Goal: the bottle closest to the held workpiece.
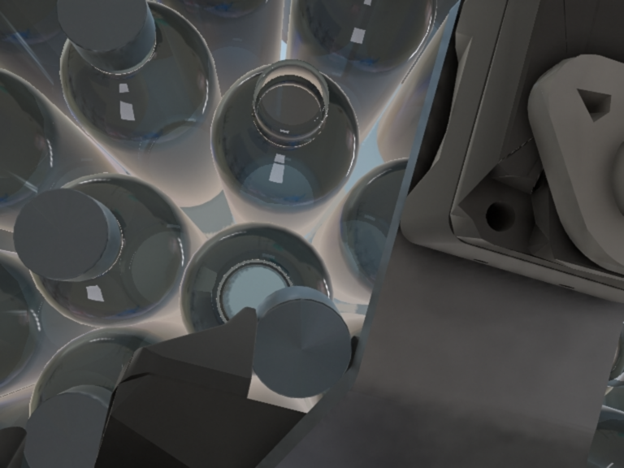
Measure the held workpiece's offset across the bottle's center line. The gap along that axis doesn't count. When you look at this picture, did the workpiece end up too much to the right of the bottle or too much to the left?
right
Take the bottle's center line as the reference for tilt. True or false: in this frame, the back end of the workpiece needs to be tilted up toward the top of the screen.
True
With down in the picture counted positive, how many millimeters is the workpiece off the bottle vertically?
9.9 mm
